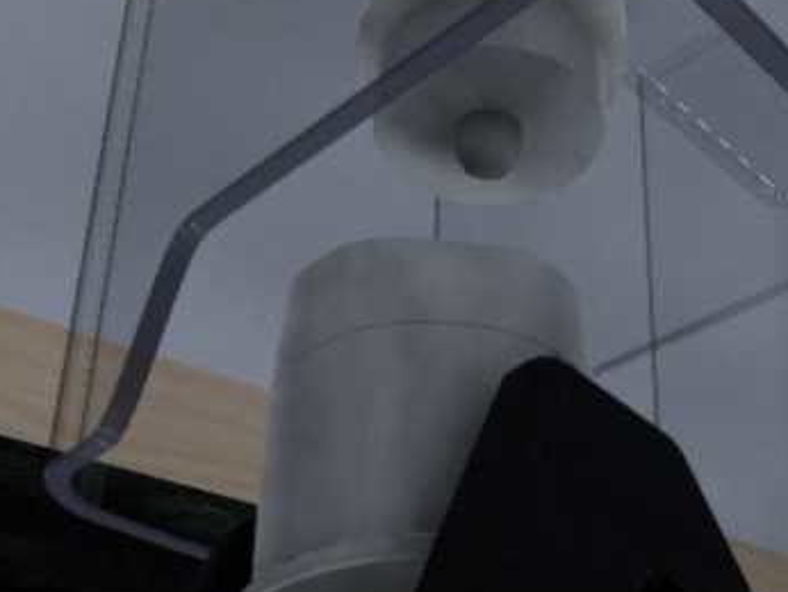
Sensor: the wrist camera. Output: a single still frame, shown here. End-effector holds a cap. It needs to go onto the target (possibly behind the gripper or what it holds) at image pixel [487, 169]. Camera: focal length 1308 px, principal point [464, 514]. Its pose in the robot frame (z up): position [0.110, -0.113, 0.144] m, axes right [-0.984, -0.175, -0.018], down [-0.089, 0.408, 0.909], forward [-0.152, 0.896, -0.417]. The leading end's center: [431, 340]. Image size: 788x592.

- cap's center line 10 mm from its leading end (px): [431, 450]
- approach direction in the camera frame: [0.02, -0.91, 0.42]
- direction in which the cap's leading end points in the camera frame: [-0.02, -0.86, 0.51]
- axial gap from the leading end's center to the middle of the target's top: 16.1 mm
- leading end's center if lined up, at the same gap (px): [485, 338]
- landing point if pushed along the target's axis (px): [436, 171]

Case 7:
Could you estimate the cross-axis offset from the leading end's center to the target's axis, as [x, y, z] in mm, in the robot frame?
[-4.0, -1.1, 0.0]

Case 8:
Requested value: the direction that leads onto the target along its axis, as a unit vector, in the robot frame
[0.00, 0.00, -1.00]

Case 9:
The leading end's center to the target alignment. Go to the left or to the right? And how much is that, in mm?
4.1 mm right

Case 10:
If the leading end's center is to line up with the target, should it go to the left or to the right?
right

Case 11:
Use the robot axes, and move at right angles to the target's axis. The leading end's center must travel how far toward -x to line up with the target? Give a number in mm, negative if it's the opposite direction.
4.0

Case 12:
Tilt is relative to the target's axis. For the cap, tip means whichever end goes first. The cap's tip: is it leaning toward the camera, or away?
away

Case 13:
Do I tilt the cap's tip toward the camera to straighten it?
Yes.
